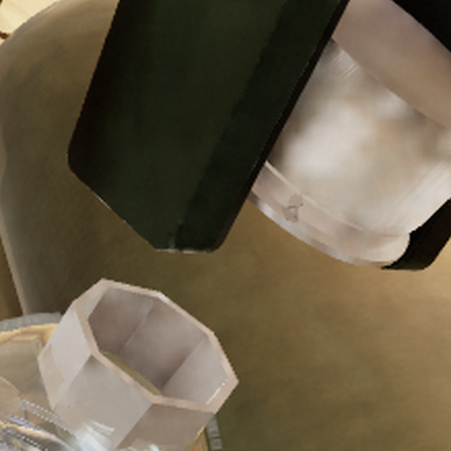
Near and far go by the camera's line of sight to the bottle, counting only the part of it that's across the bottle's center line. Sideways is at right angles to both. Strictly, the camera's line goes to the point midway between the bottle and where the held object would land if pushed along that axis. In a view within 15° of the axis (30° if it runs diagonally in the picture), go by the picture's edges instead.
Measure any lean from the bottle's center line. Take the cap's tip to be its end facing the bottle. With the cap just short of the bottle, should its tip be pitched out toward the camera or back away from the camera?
Out toward the camera

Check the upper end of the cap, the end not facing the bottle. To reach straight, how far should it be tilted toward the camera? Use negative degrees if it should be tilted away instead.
-4°

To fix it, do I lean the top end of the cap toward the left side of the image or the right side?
Left side

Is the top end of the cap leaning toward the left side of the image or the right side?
Right side

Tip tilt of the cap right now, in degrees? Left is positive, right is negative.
+7°
